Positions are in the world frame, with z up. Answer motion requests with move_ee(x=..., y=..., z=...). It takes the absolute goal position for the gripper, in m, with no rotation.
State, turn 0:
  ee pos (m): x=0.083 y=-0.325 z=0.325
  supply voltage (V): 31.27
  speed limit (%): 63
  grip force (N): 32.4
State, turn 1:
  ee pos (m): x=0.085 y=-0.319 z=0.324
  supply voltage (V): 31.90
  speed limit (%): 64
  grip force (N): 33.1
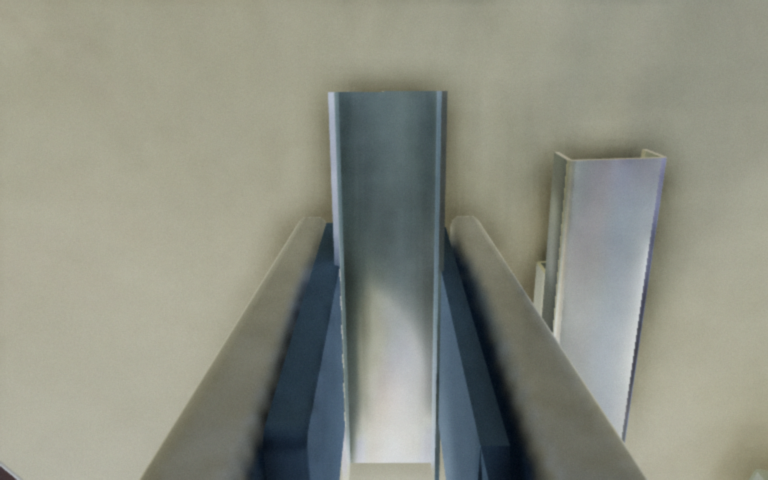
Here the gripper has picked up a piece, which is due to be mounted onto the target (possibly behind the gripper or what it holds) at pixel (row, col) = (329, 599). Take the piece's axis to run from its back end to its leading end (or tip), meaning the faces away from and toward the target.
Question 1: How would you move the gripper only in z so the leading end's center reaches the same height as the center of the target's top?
move_ee(x=0.085, y=-0.319, z=0.320)
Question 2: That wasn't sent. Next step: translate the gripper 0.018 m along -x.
move_ee(x=0.067, y=-0.319, z=0.324)
